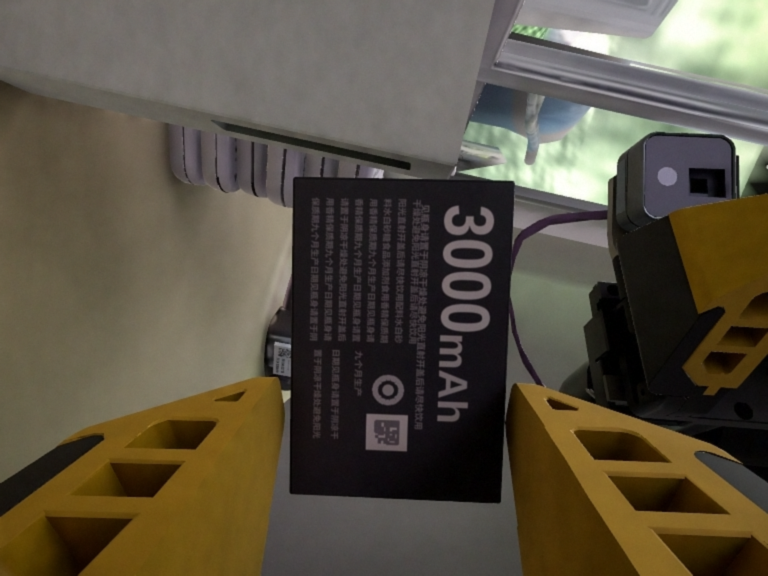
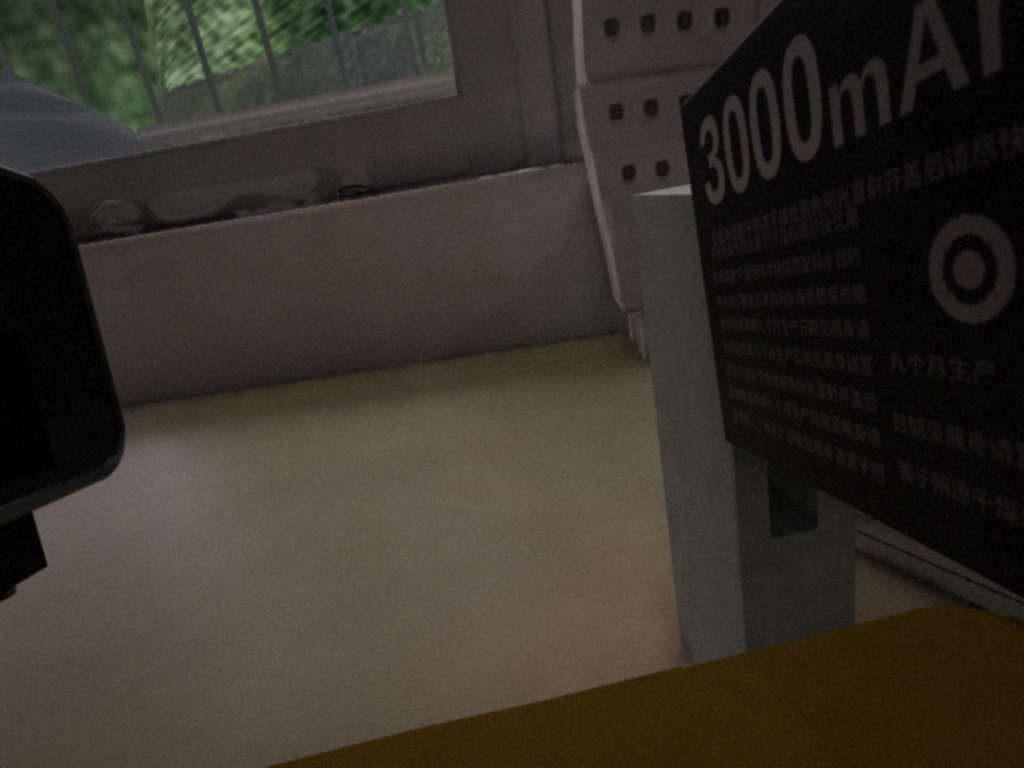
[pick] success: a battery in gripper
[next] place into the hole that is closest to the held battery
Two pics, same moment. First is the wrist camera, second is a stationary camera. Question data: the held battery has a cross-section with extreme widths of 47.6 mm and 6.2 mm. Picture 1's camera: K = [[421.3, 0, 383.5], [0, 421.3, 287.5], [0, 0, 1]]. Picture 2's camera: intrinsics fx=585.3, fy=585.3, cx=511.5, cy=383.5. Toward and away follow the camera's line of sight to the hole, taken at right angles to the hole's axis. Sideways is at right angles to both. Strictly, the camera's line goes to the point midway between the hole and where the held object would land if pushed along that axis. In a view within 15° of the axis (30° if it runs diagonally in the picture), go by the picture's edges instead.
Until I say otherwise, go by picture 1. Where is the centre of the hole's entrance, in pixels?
[312, 145]
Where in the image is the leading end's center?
[403, 180]
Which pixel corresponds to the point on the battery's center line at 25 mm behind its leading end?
[399, 293]
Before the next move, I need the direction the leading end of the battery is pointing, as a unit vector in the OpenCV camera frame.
[0.03, -1.00, -0.06]
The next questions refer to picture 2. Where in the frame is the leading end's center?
[723, 276]
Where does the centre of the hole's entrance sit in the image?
[790, 404]
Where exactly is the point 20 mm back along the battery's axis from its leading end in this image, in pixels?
[797, 264]
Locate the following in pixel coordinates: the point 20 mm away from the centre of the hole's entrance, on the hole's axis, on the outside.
[871, 455]
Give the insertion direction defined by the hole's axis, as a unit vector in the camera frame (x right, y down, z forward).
[-0.08, -0.30, 0.95]
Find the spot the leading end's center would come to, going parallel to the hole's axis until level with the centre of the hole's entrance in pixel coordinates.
[706, 271]
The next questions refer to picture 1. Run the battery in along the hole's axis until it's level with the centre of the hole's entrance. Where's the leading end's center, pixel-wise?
[408, 153]
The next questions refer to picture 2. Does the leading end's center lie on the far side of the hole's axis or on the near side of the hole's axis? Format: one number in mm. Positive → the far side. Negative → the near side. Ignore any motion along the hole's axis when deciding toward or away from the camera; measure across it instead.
-24.4
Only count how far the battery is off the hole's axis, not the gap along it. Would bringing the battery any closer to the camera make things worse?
Yes
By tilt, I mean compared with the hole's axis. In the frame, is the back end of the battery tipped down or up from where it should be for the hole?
up
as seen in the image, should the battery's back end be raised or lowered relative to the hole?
it should be lowered.
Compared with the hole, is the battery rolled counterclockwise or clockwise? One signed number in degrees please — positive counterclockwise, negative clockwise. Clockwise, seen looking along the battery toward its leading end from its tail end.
-1
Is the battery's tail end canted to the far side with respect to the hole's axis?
no
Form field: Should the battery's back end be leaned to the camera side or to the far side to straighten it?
The back end should be leaned 7° to the far side.
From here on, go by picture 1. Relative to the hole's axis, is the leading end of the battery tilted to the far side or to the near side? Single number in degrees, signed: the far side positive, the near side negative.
+2
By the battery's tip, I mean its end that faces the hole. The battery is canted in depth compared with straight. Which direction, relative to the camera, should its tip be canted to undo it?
Toward the camera
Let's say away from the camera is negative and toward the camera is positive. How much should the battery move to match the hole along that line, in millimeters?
-16.2 mm
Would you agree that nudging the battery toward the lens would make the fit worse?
Yes
